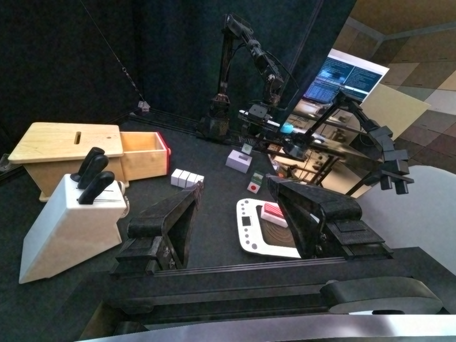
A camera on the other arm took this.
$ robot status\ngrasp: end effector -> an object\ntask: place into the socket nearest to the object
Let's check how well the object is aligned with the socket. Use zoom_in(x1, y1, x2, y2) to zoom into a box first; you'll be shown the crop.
zoom_in(210, 90, 310, 190)
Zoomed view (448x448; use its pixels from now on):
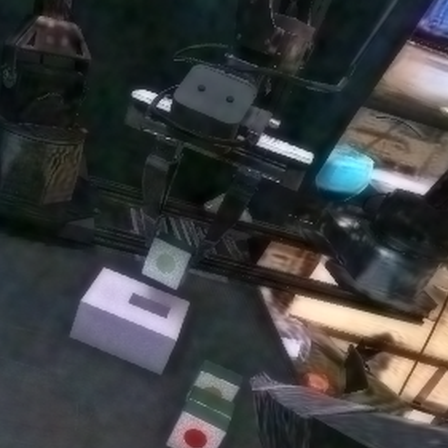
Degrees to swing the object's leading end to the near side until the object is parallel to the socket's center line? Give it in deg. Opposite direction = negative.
-1
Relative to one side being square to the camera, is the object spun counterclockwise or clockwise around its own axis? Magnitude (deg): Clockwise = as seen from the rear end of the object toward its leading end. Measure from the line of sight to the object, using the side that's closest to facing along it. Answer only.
clockwise, 10°
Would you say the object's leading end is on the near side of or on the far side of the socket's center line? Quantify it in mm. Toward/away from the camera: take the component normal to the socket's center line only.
Unclear from this view: probably between 7.0 mm to the near side and 8.0 mm to the far side. A closer look or another angle would help.
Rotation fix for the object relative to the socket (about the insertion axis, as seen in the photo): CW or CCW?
CCW
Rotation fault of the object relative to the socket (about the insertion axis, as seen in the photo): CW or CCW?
CW
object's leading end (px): (162, 278)
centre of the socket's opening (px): (149, 305)
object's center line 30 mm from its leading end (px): (173, 250)
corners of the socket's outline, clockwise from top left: (133, 292), (170, 307), (166, 318), (127, 302)
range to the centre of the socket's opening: 59.4 cm
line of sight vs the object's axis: 66°
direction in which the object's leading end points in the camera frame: [-0.28, 0.79, 0.55]
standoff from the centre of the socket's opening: 29.0 mm
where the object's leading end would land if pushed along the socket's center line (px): (151, 304)
